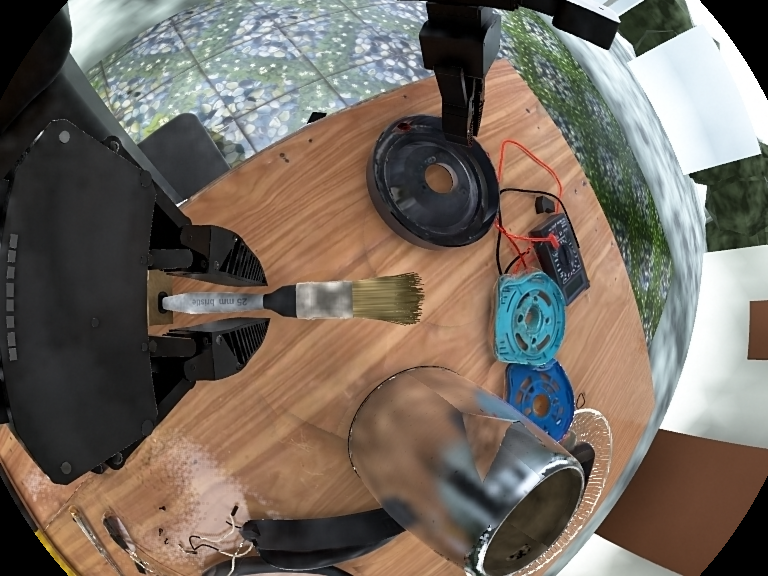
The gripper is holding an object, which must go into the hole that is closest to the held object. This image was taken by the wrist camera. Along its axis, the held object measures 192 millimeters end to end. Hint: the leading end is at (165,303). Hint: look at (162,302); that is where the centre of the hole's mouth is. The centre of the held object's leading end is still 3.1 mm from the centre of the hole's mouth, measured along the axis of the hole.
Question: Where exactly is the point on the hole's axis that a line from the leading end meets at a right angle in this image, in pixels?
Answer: (165,302)

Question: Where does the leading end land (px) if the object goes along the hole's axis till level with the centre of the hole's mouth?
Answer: (163,303)

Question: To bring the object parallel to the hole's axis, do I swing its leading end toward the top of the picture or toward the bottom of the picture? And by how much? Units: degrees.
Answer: down, 1°

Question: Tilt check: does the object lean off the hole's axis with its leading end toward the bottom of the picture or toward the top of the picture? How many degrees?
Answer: up, 1°

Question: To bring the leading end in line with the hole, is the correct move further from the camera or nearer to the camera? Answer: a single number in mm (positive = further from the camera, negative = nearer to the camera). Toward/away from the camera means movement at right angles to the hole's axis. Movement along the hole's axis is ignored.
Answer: 0

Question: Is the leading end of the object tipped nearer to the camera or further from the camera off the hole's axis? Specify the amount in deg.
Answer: nearer, 6°

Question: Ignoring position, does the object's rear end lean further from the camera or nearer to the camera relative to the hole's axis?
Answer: further
